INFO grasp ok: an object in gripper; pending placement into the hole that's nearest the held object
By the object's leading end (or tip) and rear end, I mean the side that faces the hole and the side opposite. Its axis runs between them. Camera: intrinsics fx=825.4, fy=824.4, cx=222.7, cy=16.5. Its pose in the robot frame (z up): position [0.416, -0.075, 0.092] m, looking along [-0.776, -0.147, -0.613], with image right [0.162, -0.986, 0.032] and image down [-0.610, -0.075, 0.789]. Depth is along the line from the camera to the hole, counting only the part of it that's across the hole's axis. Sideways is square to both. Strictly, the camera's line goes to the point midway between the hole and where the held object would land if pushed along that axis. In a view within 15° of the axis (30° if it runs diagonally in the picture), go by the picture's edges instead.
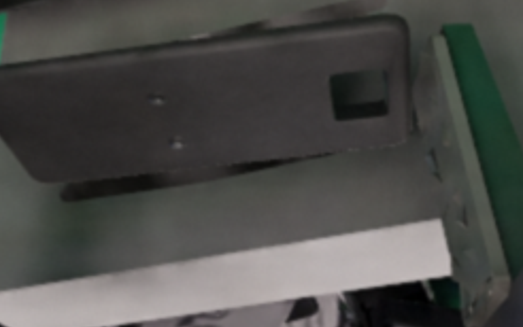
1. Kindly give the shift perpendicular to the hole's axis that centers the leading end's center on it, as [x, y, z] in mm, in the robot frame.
[-0.2, 0.4, -3.1]

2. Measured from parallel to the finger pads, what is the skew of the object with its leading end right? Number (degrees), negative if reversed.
12

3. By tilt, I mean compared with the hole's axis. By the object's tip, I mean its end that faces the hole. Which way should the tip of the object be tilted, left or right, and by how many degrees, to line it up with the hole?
Right, 8 degrees

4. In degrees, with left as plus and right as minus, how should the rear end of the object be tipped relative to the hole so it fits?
+8°

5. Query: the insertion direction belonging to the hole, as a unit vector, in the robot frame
[-0.88, -0.47, 0.00]

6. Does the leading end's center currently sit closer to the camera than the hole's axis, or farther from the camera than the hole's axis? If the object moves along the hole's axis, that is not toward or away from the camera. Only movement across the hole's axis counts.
closer

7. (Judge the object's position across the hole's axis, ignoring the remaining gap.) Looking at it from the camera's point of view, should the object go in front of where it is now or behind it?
behind
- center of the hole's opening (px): (227, 164)
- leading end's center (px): (218, 163)
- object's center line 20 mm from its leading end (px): (194, 102)
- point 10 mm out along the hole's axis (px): (209, 140)
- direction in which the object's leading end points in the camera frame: [0.18, 0.62, 0.76]
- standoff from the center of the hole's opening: 7 mm
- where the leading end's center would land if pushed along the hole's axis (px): (230, 179)
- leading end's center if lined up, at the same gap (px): (215, 148)
